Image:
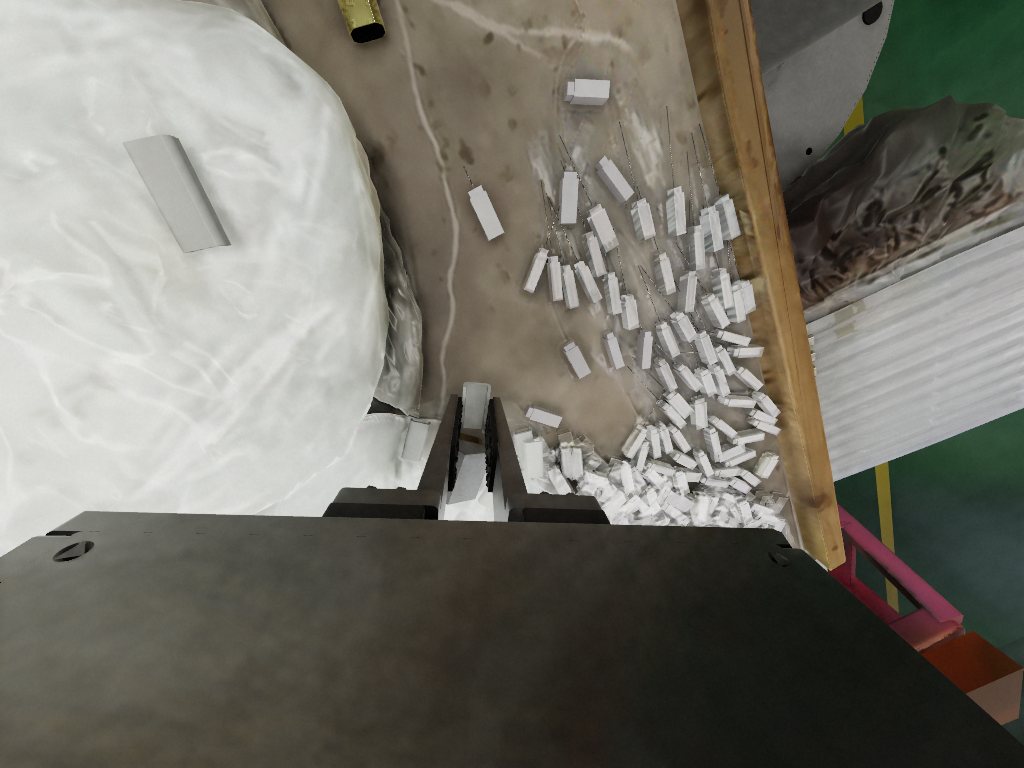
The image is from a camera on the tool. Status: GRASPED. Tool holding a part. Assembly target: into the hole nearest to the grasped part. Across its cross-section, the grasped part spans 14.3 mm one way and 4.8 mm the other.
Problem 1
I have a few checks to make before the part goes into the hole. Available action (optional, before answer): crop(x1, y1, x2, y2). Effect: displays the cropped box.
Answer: crop(420, 350, 530, 460)
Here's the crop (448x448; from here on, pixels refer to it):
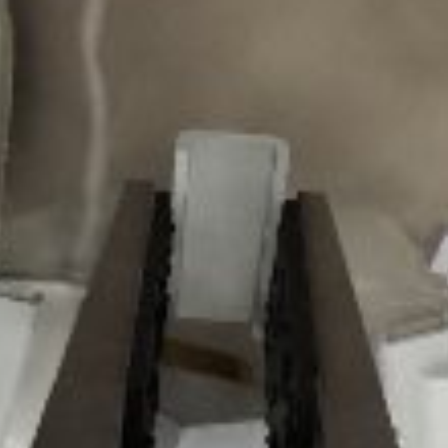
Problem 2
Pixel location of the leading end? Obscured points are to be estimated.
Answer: (214, 323)
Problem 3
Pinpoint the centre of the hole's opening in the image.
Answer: (185, 356)
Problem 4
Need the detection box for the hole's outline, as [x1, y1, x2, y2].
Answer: [128, 334, 241, 381]
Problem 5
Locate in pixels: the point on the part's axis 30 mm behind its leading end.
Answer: (232, 153)
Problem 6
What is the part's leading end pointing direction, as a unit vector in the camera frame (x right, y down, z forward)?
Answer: [-0.15, 0.81, 0.57]
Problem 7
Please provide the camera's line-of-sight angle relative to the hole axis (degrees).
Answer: 61°
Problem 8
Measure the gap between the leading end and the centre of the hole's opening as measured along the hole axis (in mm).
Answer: 5 mm
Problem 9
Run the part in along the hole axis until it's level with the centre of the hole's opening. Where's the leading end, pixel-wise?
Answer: (204, 352)
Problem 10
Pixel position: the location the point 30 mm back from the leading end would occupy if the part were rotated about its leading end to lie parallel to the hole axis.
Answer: (279, 133)
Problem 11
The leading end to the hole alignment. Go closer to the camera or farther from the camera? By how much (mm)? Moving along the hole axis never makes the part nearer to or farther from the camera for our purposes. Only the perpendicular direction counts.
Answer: Closer, 3 mm
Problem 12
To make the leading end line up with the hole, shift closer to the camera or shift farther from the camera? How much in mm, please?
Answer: Closer, 3 mm
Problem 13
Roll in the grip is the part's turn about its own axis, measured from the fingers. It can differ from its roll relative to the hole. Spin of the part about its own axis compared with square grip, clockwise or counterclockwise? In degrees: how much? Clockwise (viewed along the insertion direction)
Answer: 0°
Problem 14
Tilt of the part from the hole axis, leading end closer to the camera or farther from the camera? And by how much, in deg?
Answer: Farther, 17°
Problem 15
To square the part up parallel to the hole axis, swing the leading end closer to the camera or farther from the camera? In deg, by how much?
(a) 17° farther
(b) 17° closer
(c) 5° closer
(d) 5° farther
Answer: b
